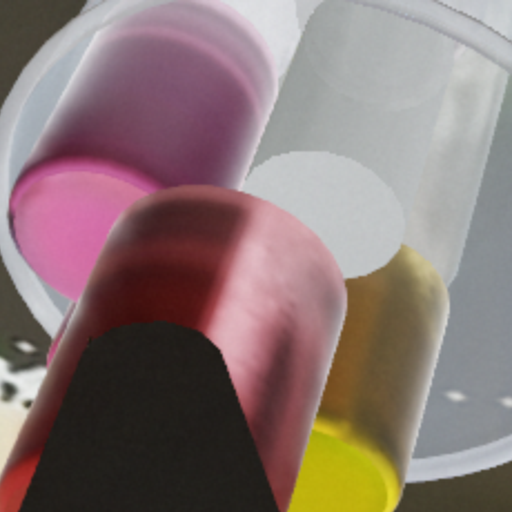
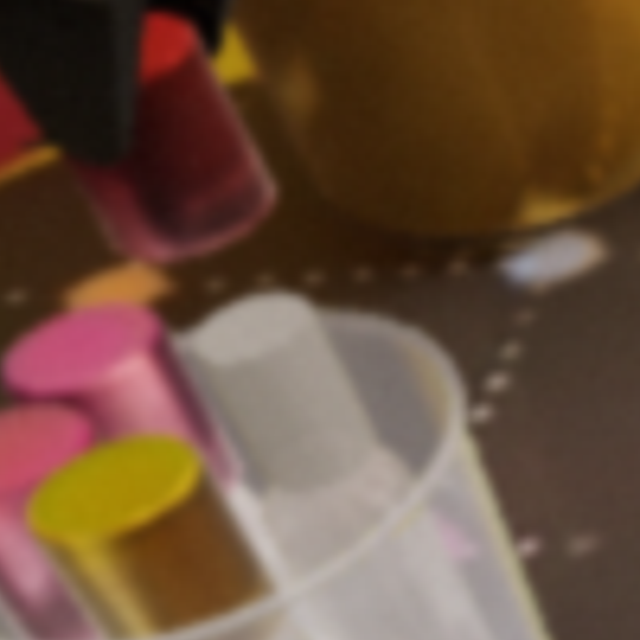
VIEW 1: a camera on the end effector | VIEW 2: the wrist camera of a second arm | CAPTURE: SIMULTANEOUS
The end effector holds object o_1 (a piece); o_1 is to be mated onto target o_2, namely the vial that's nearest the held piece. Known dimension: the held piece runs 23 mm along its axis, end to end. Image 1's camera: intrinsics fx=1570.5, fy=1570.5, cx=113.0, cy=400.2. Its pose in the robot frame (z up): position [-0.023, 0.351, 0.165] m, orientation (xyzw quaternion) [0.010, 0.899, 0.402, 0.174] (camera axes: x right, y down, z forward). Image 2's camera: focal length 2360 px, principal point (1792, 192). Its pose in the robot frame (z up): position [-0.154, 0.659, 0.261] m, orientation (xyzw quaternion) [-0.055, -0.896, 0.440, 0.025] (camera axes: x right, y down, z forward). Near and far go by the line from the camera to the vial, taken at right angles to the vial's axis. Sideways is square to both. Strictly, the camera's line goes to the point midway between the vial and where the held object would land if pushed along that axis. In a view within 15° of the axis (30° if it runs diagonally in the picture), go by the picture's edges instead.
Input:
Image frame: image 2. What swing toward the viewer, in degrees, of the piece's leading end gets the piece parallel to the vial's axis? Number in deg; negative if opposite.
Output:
0

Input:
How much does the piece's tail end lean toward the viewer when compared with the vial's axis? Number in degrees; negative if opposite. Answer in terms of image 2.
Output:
0

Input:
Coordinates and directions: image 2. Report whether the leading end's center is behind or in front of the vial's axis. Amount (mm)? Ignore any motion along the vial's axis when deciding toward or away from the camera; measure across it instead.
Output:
6.1 mm behind

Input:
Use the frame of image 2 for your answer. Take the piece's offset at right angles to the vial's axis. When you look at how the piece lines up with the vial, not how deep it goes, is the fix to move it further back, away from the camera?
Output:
No
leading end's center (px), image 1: (224, 281)
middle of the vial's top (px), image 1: (320, 217)
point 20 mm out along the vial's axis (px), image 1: (253, 414)
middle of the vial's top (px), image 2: (252, 327)
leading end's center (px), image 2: (194, 215)
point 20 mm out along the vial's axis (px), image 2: (181, 193)
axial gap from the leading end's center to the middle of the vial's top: 13.1 mm
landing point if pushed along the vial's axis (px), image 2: (240, 301)
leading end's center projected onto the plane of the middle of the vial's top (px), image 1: (271, 159)
